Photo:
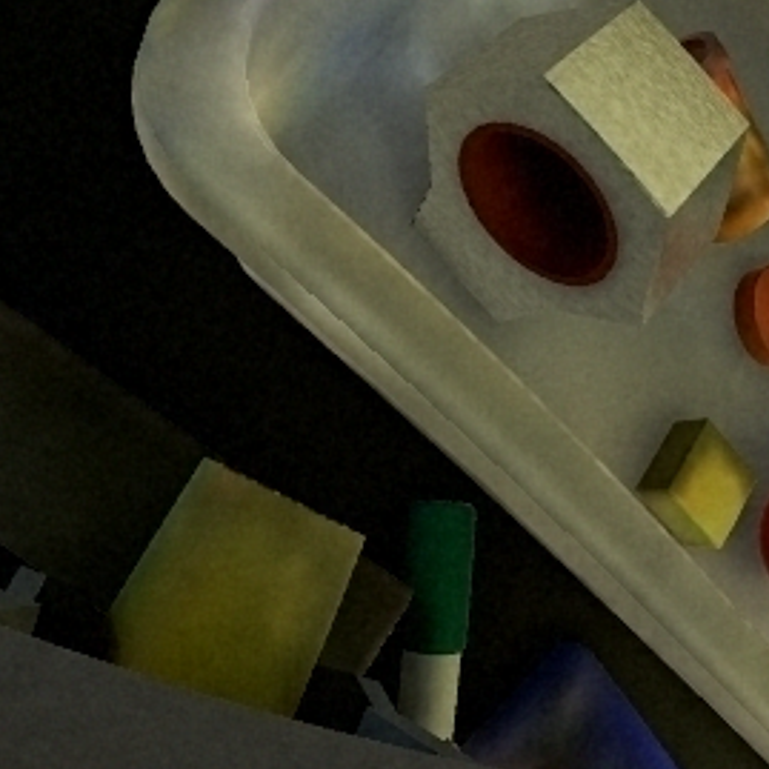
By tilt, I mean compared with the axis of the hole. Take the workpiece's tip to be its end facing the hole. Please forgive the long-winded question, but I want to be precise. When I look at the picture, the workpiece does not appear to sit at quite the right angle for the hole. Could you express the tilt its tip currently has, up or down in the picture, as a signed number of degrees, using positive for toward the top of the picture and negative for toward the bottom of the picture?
+20°
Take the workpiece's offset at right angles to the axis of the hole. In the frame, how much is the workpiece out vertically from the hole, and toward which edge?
7 mm, toward the bottom edge
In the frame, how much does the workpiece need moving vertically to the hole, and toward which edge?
7 mm, toward the top edge
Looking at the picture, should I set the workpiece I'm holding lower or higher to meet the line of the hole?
higher
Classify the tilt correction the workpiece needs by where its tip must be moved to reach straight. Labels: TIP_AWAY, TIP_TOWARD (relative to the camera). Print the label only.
TIP_AWAY
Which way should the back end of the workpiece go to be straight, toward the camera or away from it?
Toward the camera, by 10°.
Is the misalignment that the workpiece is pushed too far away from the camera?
No
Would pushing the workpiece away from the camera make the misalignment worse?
No
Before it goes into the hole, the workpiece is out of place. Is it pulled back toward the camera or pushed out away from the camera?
Pulled back
